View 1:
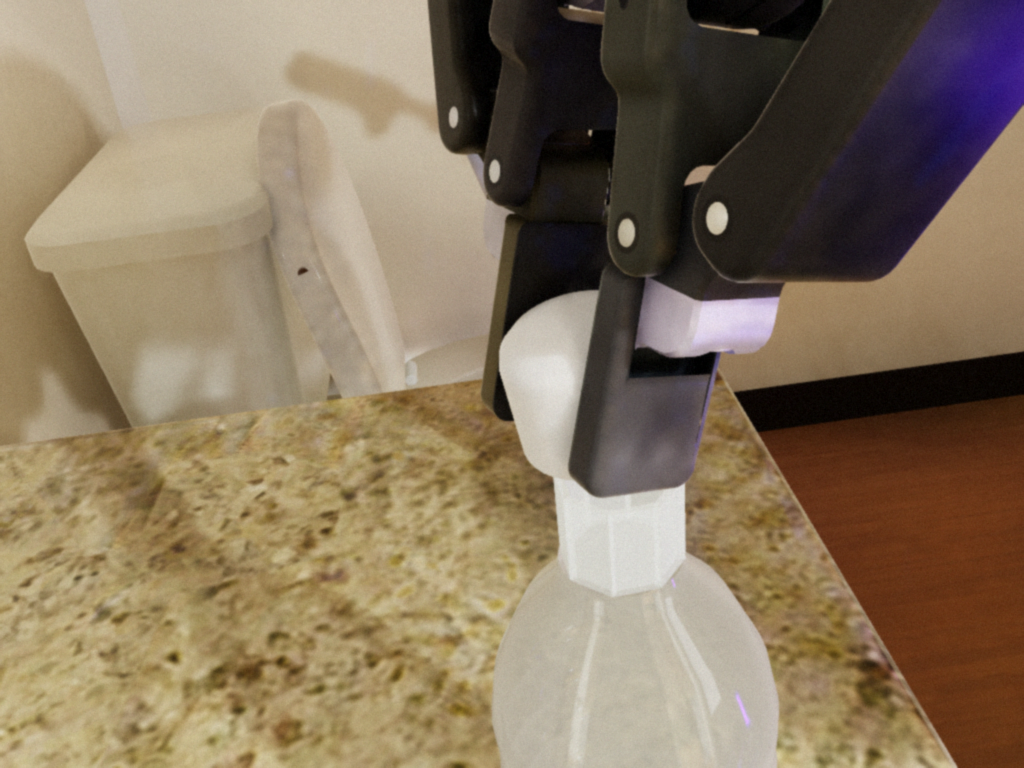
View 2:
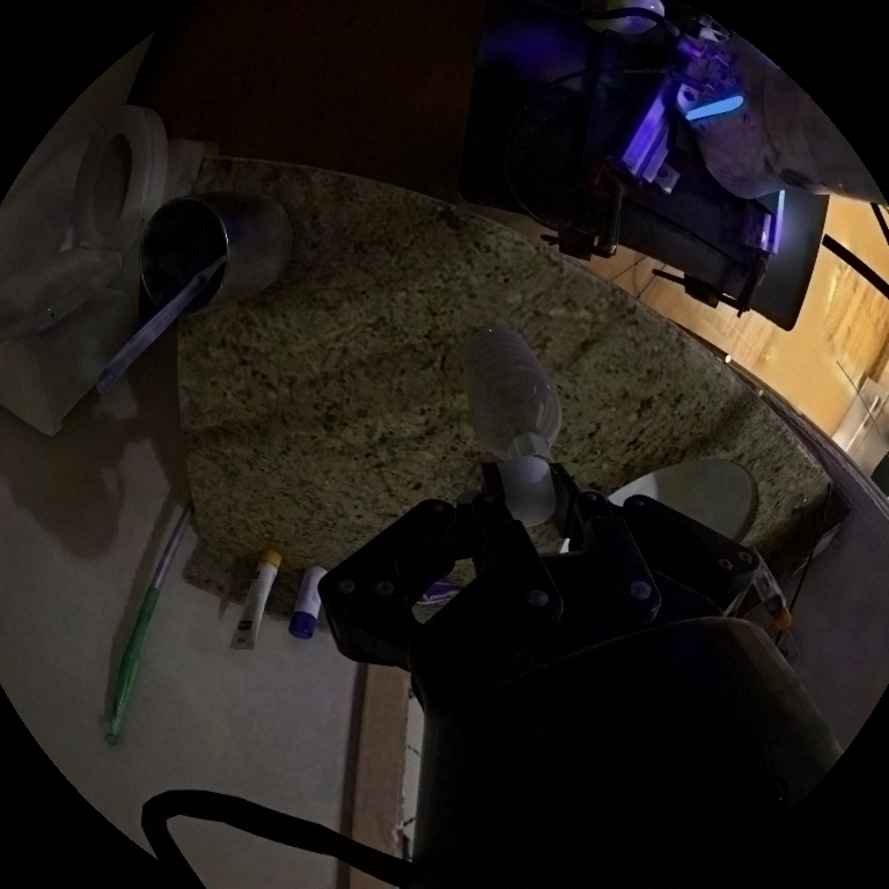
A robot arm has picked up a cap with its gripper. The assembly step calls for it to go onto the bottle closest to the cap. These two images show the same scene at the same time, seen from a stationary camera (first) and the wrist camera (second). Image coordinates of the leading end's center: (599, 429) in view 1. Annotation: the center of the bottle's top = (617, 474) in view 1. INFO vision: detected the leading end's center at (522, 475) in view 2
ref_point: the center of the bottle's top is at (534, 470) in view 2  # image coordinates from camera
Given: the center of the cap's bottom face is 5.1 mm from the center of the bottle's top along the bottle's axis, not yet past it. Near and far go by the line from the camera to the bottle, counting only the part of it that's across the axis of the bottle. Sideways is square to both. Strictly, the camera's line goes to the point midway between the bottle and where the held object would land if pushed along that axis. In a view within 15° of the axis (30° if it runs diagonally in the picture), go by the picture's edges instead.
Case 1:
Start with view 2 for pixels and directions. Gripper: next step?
Swing the cap's tail end 4 degrees to the right and 8 degrees nearer to the camera, pivoting on its leading end. Move the cap 6.6 mm to the right and 3.8 mm further from the camera. Then push it straight on.
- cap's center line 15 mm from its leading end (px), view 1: (581, 361)
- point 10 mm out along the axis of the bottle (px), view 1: (614, 427)
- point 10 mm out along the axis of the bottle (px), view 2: (538, 483)
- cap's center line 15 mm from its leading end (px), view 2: (526, 500)
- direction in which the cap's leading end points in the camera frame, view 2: [0.02, -0.70, 0.71]
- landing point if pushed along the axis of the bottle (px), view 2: (520, 468)
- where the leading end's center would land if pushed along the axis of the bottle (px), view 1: (600, 452)
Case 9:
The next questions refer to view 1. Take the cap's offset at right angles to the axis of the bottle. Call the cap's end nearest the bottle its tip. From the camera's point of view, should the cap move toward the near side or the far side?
Toward the near side.
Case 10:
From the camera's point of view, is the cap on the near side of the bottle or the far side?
The far side.
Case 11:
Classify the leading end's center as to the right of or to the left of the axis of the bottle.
left
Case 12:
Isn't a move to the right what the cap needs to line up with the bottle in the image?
Yes
